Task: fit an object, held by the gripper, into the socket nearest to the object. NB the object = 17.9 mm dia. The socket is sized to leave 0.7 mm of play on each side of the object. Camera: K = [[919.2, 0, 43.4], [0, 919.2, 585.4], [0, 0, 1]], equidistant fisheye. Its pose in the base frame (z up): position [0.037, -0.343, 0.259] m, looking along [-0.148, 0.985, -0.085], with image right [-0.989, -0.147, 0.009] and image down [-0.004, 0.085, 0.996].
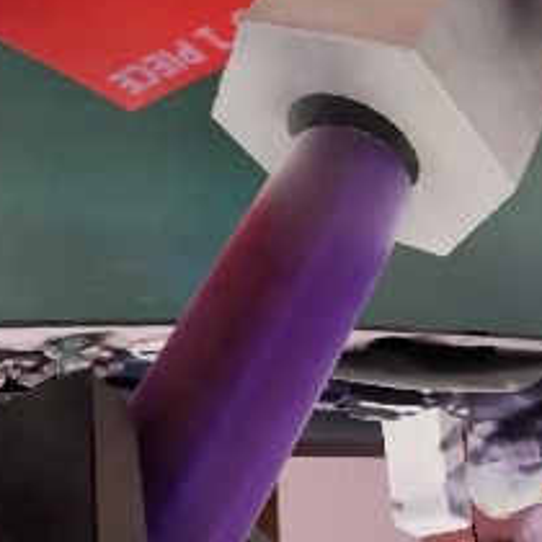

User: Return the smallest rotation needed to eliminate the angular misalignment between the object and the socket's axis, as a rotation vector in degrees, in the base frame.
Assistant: [-10, -1, 6]

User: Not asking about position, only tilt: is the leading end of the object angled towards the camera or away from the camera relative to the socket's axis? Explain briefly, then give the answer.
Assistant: If it were straight, the object would be seen about 56° from end-on
It's seen about 44° from end-on
Its rear end leans 56 - 44 = 12° towards the camera, so its leading end points away from the camera
Final answer: away

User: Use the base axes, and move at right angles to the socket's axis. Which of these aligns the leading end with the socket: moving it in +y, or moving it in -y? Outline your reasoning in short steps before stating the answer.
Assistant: Move right ≈ -1.7 mm, along [-0.84, -0.14, 0.53]
Move away from the camera ≈ -1.8 mm, along [-0.17, 0.98, -0.03]
y: -1.7 × -0.14 + -1.8 × 0.98 = -1.5 mm
Final answer: -y

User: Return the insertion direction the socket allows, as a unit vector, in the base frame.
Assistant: [-0.51, -0.11, -0.85]

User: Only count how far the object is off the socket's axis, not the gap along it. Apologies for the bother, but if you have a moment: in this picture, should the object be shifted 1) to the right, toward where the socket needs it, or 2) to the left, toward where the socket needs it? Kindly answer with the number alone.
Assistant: 2

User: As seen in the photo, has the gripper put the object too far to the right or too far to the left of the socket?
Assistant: It has put it too far to the right.

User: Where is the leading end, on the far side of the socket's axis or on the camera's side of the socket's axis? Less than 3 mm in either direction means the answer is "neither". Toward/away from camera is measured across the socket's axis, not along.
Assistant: neither

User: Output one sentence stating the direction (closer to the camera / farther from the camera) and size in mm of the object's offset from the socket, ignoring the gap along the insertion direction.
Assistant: The object is 1.8 mm farther from the camera.

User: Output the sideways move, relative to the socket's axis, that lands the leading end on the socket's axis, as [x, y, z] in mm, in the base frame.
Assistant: [1.8, -1.5, -0.9]

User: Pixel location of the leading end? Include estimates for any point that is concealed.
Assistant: (350, 175)

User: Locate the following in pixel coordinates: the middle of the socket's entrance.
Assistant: (352, 146)

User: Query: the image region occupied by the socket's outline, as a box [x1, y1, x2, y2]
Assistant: [286, 93, 419, 195]

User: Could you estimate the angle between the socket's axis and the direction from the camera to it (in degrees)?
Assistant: 55°

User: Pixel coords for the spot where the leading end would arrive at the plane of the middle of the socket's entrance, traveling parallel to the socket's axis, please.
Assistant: (360, 159)

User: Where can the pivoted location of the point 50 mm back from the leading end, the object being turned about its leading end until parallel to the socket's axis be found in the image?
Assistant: (168, 489)
